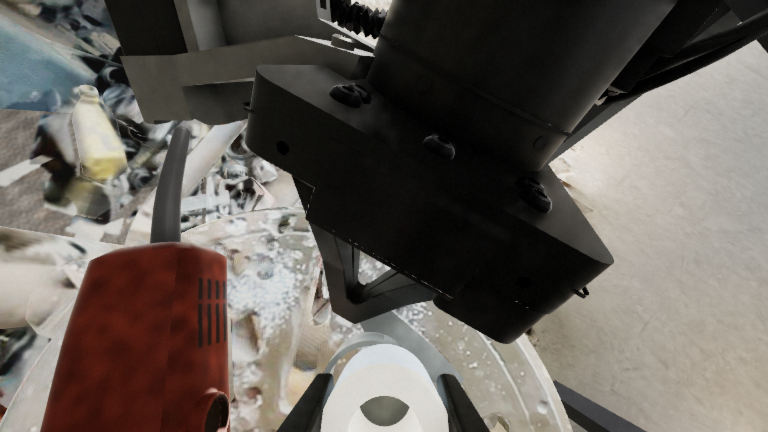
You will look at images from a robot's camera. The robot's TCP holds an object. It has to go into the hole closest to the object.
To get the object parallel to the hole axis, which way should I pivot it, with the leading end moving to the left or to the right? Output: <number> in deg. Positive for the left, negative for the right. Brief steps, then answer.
Leading end at x=384, y=394
20 mm back along its center line: x=384, y=418
If it were straight, that would be at x=384, y=419
The difference has a component of 0.5 px to the left
At about 3.39 px/mm, that's 0.5 / 3.39 = 0.1 mm
Its tail end leans asin(0.1 / 20) = 0° that way
So: 0
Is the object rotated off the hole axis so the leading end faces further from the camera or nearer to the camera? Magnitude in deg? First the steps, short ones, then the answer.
If it were straight, the object would be seen about 18° from end-on
It's seen about 17° from end-on
Its tail end leans 18 - 17 = 1° nearer to the camera, so its leading end points further from the camera
So: Further, 1°
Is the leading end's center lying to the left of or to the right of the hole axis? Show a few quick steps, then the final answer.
Leading end at x=384, y=394, hole at x=369, y=394
Gap along the axis ≈ 9.4 mm
Pushed straight in, it lands at x=384, y=385
Its miss has a component of 14.9 px to the right
Scale that way ≈ 2.55 px/mm
Offset = 14.9 / 2.55 = 5.8 mm
So: Right
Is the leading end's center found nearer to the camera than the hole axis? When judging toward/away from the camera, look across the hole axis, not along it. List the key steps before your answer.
Leading end at x=384, y=394, hole at x=369, y=394
Gap along the axis ≈ 9.4 mm
Pushed straight in, it lands at x=384, y=385
Its miss has a component of 9.6 px nearer to the camera
Scale that way ≈ 2.84 px/mm
Offset = 9.6 / 2.84 = 3.4 mm
So: Yes
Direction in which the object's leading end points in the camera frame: [0.00, 0.25, 0.97]
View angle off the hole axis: 18°
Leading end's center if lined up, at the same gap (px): x=367, y=404
